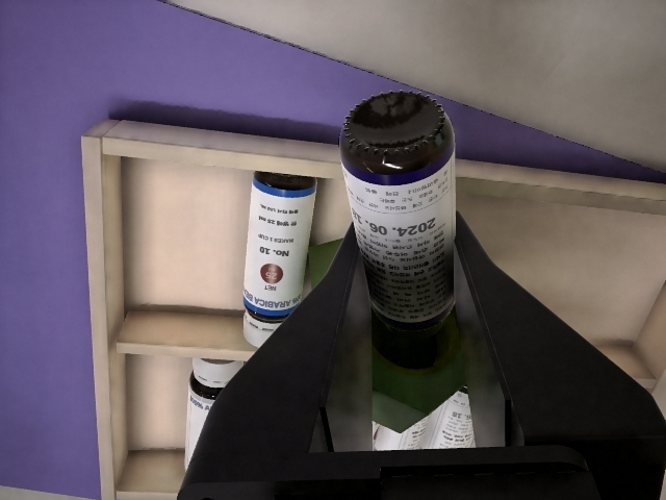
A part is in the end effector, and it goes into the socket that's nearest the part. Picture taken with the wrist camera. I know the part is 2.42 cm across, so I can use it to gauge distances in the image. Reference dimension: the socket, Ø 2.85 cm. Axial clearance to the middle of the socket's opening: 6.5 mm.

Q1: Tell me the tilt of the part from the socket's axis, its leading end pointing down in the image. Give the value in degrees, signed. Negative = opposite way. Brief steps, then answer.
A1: Leading end at (414,313)
50 mm back along its center line: (401,191)
If it were straight, that would be at (481,231)
The difference has a component of 43.7 px up in the image
At about 3.88 px/mm, that's 43.7 / 3.88 = 11.3 mm
Its rear end leans asin(11.3 / 50) = 13° that way, so its leading end points down in the image
Answer: 13

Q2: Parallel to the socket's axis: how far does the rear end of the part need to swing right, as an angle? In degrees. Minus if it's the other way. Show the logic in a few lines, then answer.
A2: Leading end at (414,313)
50 mm back along its center line: (401,191)
If it were straight, that would be at (481,231)
The difference has a component of 69.9 px left
At about 4.32 px/mm, that's 69.9 / 4.32 = 16.2 mm
Its rear end leans asin(16.2 / 50) = 19° that way, so its leading end points right
Answer: 19

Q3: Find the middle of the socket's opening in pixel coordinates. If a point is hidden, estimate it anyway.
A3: (411,322)

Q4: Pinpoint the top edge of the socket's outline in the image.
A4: (408,279)

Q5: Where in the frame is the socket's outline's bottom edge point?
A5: (414,369)

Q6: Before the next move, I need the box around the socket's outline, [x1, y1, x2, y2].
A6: [364, 279, 456, 368]

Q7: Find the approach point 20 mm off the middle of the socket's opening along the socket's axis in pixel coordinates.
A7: (432,297)

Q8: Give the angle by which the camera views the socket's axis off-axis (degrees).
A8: 26

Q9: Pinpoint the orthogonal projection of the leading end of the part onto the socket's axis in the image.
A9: (417,315)

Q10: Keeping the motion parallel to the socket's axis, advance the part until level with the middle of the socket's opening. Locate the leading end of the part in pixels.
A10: (408,321)
